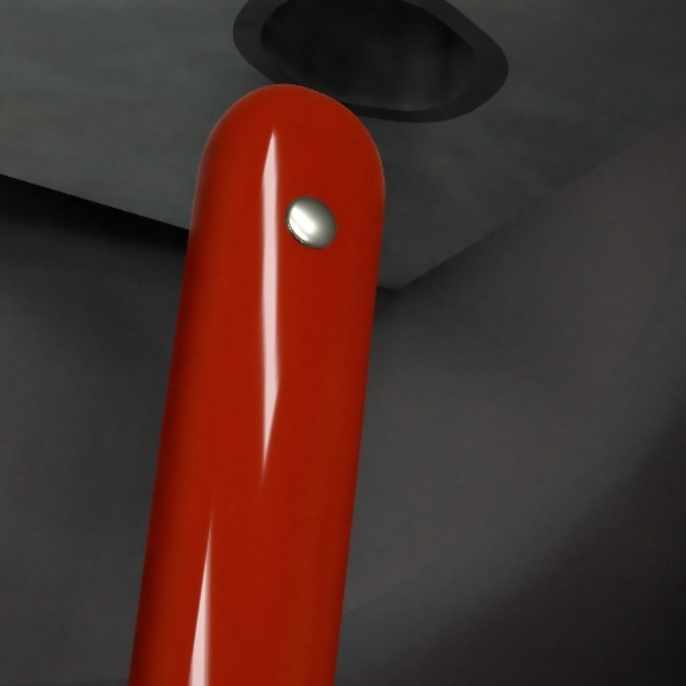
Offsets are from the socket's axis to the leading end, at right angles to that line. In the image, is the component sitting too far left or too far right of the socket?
Left
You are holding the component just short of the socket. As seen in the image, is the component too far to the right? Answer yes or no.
No
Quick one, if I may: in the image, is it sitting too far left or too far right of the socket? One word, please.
left
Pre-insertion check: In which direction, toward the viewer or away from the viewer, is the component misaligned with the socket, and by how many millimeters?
Toward the viewer, 6.6 mm
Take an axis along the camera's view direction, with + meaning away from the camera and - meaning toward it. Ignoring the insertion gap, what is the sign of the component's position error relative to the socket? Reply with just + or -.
-
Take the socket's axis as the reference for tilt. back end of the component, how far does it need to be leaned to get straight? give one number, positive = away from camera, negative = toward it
+5°
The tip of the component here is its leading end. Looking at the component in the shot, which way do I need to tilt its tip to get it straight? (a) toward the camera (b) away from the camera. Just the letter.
a
